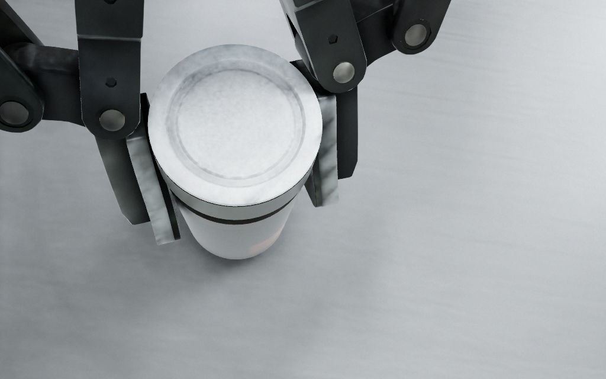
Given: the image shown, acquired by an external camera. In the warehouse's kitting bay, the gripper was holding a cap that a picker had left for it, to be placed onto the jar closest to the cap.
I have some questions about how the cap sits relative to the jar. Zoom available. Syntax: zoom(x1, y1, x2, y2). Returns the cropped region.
zoom(60, 40, 340, 320)
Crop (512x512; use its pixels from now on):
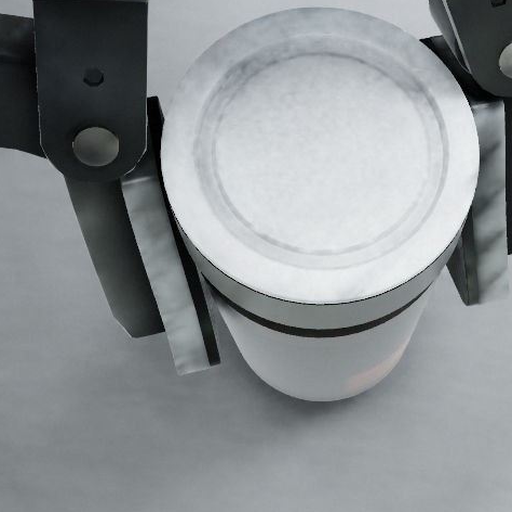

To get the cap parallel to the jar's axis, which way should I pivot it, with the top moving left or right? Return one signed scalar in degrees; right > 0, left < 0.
-1

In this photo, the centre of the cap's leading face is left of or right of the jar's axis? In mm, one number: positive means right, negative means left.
0.2

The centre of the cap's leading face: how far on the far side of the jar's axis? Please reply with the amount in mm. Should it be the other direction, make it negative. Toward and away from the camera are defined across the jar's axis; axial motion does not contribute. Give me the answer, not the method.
-0.4

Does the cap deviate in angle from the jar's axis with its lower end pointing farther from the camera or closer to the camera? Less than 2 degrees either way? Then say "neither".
Closer

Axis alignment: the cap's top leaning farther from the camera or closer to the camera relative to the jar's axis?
Farther
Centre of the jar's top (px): (320, 199)
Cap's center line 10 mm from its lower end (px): (322, 157)
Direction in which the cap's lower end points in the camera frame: [-0.11, 0.29, 0.95]
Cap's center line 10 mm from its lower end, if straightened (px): (321, 163)
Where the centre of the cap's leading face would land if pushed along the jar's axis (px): (322, 202)
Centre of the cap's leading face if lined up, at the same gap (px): (320, 183)
